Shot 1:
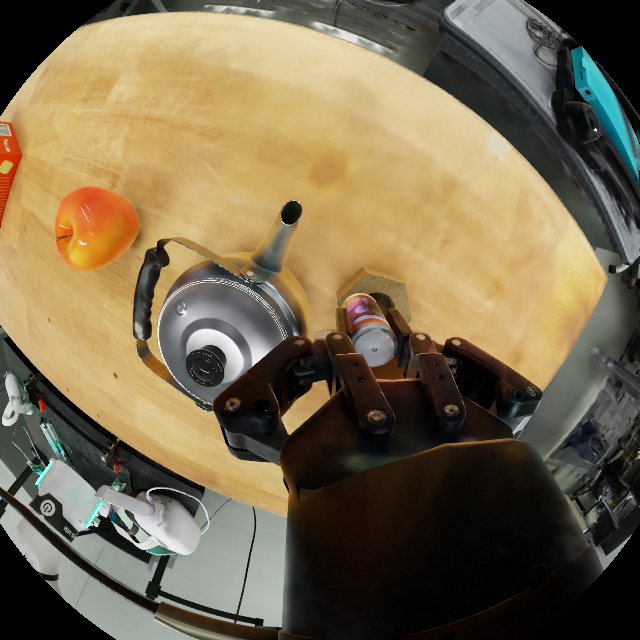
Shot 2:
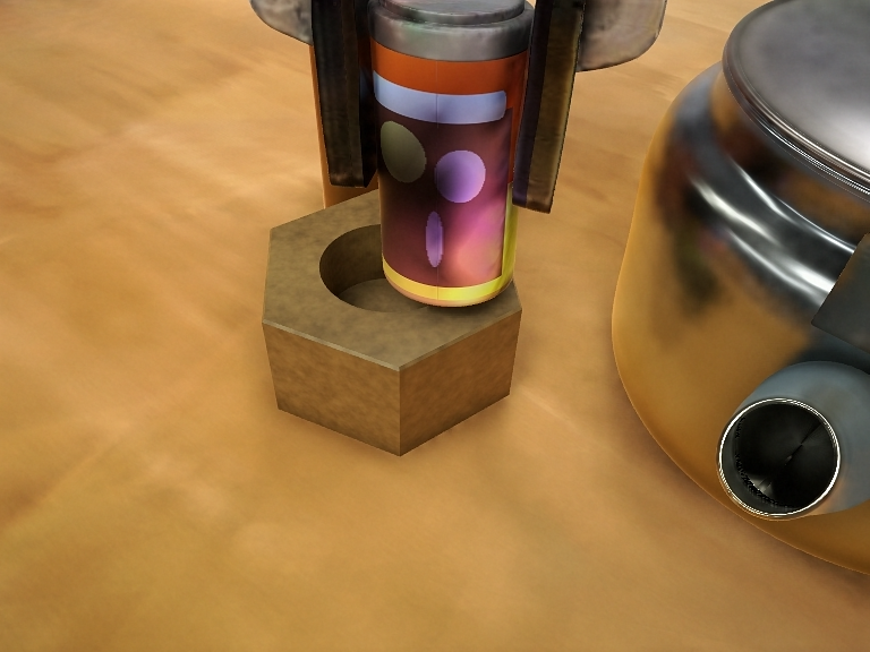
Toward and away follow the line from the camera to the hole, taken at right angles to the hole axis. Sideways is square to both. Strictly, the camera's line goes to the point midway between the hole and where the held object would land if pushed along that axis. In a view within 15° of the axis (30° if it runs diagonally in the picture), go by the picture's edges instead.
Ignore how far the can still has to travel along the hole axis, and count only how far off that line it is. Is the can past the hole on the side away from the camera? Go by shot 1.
No
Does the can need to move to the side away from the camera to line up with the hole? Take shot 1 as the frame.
Yes
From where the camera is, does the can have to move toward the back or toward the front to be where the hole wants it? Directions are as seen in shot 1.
back
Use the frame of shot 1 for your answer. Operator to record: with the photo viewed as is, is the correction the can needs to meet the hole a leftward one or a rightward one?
Rightward
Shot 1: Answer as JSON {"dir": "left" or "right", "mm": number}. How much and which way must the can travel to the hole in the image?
{"dir": "right", "mm": 11}
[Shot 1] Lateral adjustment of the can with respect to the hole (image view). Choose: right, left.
Right
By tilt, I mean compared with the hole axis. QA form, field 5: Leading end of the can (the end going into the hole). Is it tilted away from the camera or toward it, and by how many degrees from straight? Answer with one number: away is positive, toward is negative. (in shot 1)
-5°
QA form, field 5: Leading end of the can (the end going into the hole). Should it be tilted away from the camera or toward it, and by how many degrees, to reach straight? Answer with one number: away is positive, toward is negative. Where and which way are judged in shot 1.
5°
